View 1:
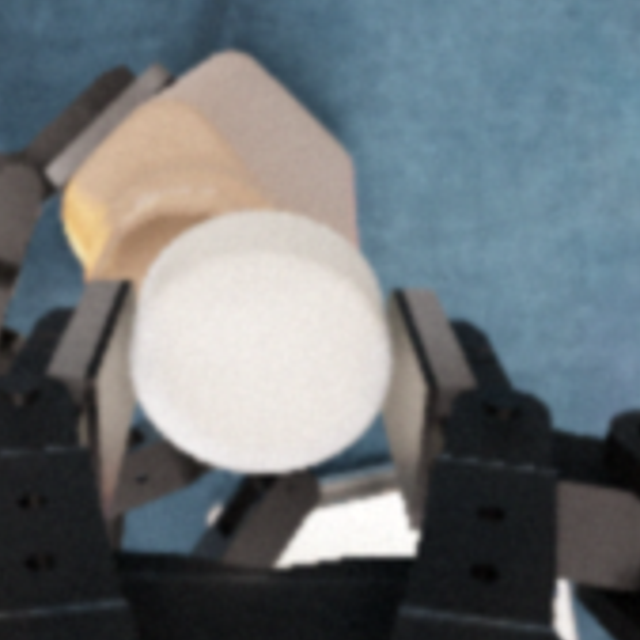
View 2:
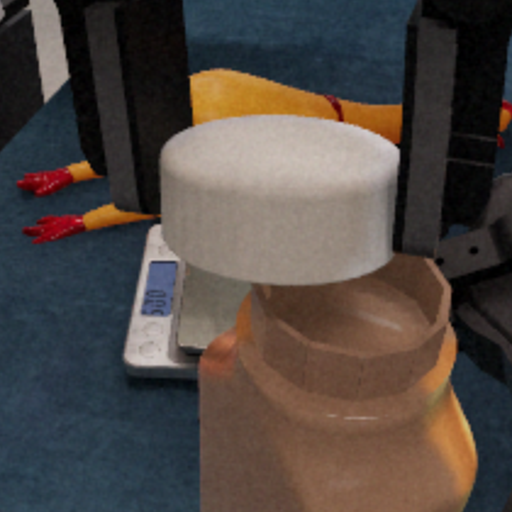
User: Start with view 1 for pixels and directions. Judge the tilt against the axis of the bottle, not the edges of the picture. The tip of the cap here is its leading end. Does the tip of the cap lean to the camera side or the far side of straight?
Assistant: It leans to the camera side, by 11°.

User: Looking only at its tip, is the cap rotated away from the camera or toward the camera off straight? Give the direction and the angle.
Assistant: Toward the camera, 11°

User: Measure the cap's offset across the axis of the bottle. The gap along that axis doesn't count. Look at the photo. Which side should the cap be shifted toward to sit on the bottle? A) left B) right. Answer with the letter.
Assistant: A

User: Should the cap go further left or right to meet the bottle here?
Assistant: left

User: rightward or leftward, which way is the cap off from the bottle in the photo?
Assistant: rightward

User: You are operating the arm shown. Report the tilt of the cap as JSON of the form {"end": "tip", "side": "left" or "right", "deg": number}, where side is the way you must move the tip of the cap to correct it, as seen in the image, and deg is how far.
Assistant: {"end": "tip", "side": "right", "deg": 7}

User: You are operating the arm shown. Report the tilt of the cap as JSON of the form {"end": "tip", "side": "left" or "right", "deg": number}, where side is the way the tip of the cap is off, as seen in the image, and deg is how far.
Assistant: {"end": "tip", "side": "left", "deg": 7}
